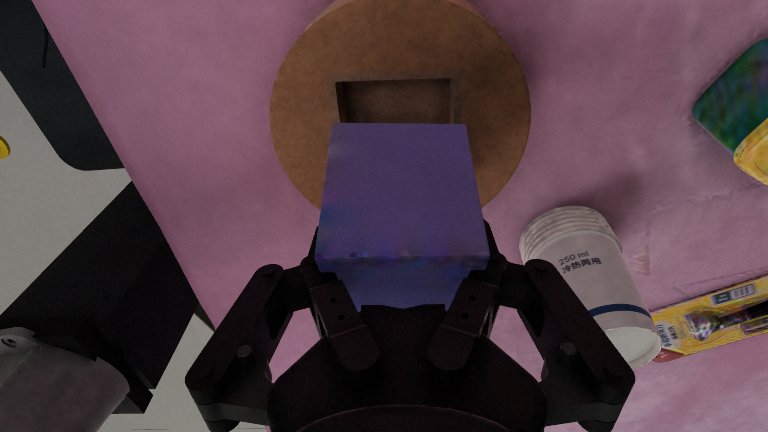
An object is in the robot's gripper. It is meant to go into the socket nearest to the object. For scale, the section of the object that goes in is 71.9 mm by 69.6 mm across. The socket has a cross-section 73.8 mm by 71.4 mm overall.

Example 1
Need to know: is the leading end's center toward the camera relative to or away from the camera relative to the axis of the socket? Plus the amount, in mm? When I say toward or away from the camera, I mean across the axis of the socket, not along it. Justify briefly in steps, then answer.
Leading end at x=399, y=172, socket at x=398, y=138
Gap along the axis ≈ 33.8 mm
Pushed straight in, it lands at x=399, y=144
Its miss has a component of 5.7 px away from the camera
Scale that way ≈ 1.43 px/mm
Offset = 5.7 / 1.43 = 4.0 mm
Answer: Away, 4.0 mm

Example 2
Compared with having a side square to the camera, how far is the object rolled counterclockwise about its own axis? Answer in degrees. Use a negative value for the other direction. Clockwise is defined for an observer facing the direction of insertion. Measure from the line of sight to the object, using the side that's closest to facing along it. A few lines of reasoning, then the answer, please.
Across its leading end, its midline runs from x=338, y=171 to x=460, y=172
Square to the camera, that would run from x=338, y=173 to x=460, y=170
So it's rolled about 2° clockwise
Answer: -2

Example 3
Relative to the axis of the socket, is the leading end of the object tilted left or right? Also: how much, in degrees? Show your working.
Leading end at x=399, y=172
50 mm back along its center line: x=400, y=246
If it were straight, that would be at x=398, y=228
The difference has a component of 2.0 px right
At about 2.09 px/mm, that's 2.0 / 2.09 = 1.0 mm
Its tail end leans asin(1.0 / 50) = 1° that way, so its leading end points left
Answer: Left, 1°

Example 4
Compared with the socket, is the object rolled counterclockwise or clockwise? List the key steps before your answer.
Across its leading end, its midline runs from x=338, y=171 to x=460, y=172
Matched to the socket, that would run from x=338, y=174 to x=460, y=170
So it's rolled about 3° clockwise
Answer: Clockwise

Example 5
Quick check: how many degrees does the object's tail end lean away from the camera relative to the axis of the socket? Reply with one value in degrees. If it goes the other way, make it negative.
15

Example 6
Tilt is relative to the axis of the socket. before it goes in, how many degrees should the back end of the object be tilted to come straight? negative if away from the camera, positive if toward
+15°
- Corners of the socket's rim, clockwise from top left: x=334, y=81, x=459, y=77, x=451, y=186, x=347, y=188
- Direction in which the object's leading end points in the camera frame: [0.01, -0.80, 0.60]
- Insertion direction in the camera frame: [0.03, -0.62, 0.79]
